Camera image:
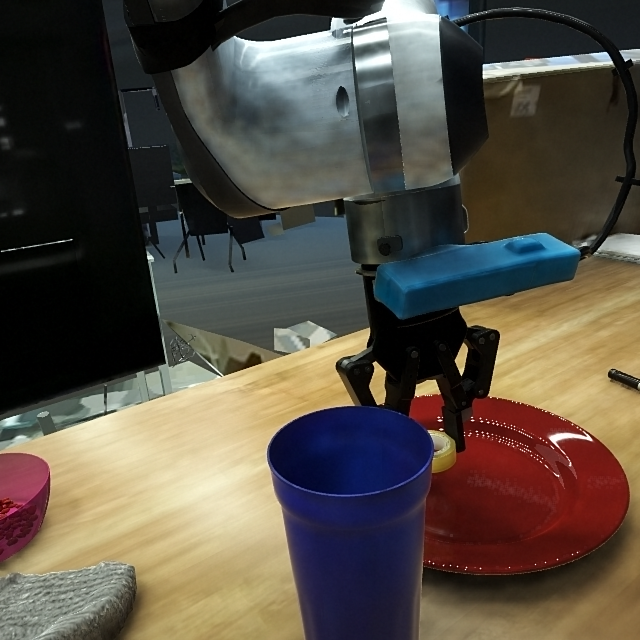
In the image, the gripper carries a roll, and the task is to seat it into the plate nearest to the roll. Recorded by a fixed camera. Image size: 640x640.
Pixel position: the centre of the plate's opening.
[461, 467]
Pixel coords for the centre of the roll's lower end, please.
[429, 458]
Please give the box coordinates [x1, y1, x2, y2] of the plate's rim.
[346, 412, 587, 548]
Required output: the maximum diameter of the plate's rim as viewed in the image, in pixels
241 px
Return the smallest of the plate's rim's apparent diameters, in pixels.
134 px
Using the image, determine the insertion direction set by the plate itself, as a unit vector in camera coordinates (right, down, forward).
[0.07, 0.94, 0.32]
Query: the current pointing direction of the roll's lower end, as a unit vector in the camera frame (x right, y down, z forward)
[0.13, 0.94, 0.32]
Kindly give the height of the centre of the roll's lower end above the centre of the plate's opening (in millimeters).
13.5 mm
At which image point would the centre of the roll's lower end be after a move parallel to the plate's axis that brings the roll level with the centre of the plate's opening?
[429, 471]
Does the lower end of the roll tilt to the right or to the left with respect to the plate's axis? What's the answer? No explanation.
Right
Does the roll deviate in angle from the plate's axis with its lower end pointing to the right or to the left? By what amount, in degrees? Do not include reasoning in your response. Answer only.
Right, 3°
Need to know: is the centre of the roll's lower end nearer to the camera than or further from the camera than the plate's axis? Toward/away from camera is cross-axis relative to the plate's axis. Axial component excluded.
Nearer
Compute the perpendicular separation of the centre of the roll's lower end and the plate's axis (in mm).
28.8 mm
